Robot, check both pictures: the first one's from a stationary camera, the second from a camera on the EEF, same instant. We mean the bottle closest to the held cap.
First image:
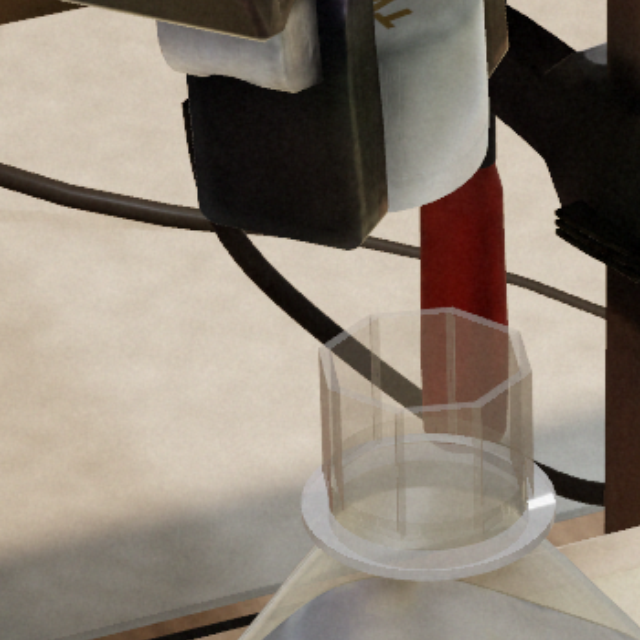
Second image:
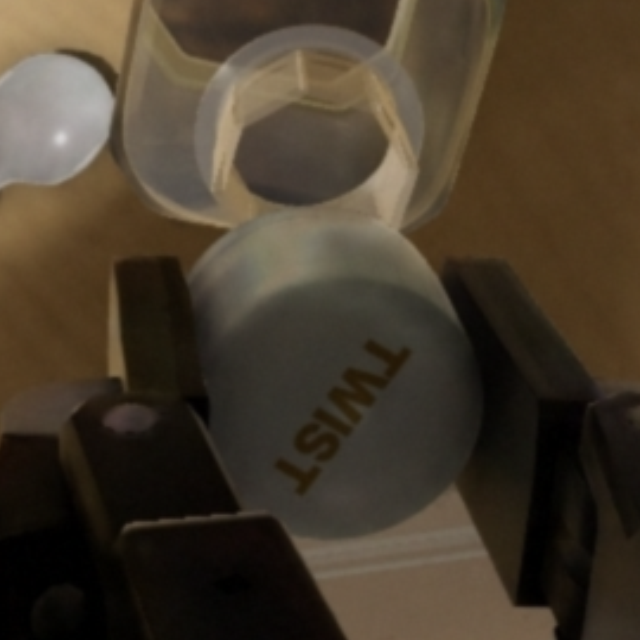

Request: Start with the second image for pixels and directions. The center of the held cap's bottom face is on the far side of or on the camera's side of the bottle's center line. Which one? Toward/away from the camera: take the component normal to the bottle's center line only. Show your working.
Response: The second image: leading end at (305, 336), bottle at (314, 183)
The first image: leading end at (357, 137), bottle at (424, 359)
Let g be the gap along the axis, d the offset away from the second image's camera, and s the offset to the right in the second image
s ≈ -3.1 mm
In the second image it looks 17.3 mm out along the axis: 0.34 g + 0.94 d + 0.02 s = 17.3
In the first image it looks 26.7 mm out along the axis: 0.87 g + 0.13 d - 0.48 s = 26.7
Solving: g = 27.7 mm, d = 8.4 mm
Answer: Far side

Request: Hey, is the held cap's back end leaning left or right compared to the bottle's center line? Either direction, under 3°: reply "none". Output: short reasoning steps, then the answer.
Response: Leading end at (305, 336)
20 mm back along its center line: (334, 408)
If it were straight, that would be at (313, 422)
The difference has a component of 21.9 px right
At about 9.95 px/mm, that's 21.9 / 9.95 = 2.2 mm
Its back end leans asin(2.2 / 20) = 6° that way, so its leading end points left
Answer: Right

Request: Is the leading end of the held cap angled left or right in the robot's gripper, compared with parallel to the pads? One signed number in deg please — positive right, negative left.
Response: +1

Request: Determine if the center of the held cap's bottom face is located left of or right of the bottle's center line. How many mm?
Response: Left, 3.1 mm

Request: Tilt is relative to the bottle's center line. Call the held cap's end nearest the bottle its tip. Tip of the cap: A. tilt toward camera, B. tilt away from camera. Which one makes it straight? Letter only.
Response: A

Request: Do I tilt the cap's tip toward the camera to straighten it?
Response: Yes.
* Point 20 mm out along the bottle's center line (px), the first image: (420, 213)
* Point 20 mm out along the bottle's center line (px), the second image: (322, 240)
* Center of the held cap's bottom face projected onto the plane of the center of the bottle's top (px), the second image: (296, 245)
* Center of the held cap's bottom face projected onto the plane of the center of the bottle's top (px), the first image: (363, 339)

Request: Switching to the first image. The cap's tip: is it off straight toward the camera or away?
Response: Away, by 7°.

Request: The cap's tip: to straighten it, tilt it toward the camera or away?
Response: Toward, by 7°.

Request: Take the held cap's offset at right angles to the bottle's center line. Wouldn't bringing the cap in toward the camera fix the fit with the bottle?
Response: Yes

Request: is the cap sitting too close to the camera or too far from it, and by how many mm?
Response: too far from the camera, 5.3 mm
